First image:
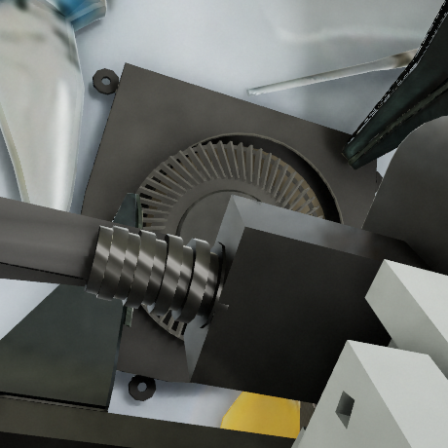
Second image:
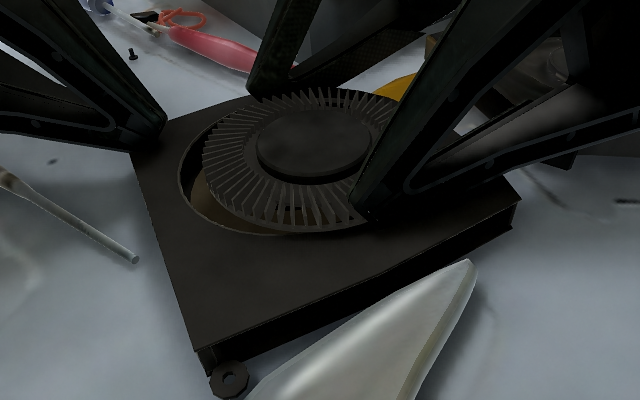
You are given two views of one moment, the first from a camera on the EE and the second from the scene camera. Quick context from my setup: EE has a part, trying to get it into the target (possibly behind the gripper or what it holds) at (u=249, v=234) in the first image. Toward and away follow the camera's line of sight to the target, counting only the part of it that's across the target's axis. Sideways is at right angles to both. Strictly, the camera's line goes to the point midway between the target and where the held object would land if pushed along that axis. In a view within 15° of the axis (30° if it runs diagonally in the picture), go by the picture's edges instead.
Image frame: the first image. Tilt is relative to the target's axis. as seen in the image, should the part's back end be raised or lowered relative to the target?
it should be raised.
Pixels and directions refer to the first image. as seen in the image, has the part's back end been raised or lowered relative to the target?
it's been lowered.
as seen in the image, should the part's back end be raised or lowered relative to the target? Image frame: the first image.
it should be raised.
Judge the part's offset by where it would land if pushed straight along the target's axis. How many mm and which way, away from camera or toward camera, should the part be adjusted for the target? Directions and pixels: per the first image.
8.3 mm away from the camera.
